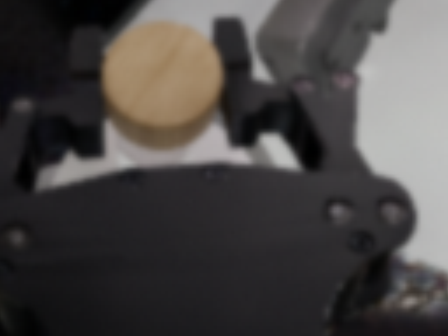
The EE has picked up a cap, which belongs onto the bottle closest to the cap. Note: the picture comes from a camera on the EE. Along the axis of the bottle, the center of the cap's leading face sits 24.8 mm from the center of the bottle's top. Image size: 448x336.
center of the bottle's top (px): (155, 134)
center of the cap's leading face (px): (161, 98)
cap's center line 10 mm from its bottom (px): (162, 82)
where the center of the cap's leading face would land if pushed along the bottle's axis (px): (161, 143)
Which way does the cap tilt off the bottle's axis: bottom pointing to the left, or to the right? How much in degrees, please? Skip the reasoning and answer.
0°
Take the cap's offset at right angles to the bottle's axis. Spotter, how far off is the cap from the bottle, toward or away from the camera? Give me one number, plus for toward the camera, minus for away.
+3.1 mm
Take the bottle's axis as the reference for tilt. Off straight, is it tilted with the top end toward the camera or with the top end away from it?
Top toward
